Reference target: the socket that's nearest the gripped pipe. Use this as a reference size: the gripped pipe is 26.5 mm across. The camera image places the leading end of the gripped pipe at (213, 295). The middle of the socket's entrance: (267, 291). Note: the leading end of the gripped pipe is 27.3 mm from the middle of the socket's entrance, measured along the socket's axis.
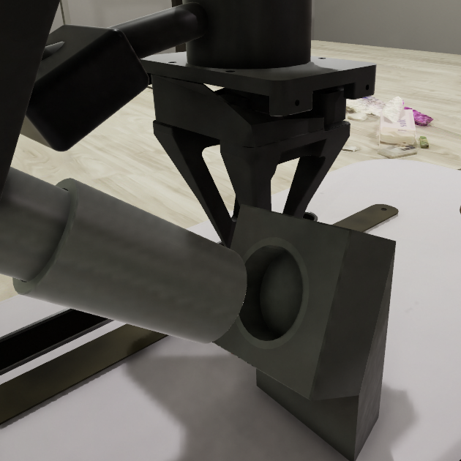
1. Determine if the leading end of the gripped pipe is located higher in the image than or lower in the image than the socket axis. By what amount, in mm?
lower, 2.4 mm
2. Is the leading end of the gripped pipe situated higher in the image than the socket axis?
no
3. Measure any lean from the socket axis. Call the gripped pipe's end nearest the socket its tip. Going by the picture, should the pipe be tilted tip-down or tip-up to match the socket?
tip-up
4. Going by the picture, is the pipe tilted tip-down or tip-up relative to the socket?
tip-down
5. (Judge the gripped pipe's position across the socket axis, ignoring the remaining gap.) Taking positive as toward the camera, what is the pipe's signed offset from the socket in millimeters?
+7.4 mm
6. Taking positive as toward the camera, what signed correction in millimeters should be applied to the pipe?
-7.4 mm
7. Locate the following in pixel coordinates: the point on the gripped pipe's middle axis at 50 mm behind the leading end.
(34, 230)
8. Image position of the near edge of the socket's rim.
(302, 294)
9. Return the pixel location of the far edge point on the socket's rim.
(236, 289)
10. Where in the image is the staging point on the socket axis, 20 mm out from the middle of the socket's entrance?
(218, 287)
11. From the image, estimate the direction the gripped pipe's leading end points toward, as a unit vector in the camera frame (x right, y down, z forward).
[0.67, 0.38, 0.64]
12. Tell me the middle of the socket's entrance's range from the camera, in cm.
16.5 cm
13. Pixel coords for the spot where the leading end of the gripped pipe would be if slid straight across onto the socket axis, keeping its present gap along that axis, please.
(198, 285)
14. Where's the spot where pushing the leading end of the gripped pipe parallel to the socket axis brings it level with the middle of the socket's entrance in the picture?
(283, 301)
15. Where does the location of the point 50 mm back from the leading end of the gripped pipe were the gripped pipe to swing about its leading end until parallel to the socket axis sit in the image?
(21, 278)
